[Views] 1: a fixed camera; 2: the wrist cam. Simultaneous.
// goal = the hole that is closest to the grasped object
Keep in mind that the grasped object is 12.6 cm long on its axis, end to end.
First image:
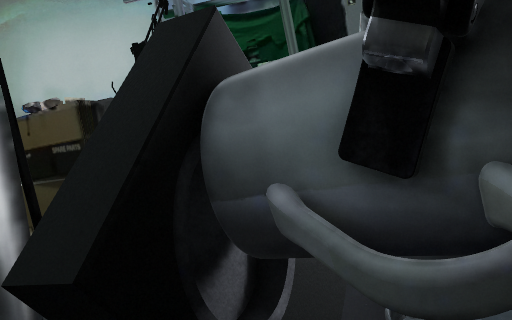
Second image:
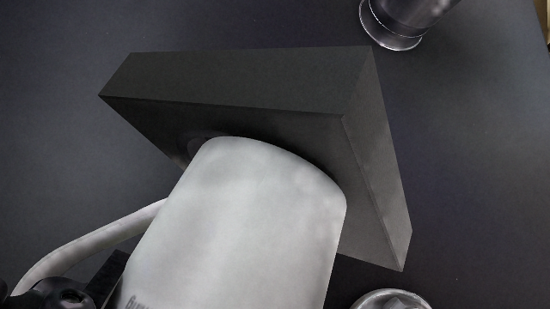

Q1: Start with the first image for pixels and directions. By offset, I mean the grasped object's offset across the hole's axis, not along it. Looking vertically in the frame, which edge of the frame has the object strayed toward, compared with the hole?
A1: The top edge
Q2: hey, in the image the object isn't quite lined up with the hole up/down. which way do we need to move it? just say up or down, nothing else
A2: down
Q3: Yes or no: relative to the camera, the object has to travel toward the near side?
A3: Yes
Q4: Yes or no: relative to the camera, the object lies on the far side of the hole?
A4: Yes
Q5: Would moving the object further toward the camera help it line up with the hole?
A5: Yes
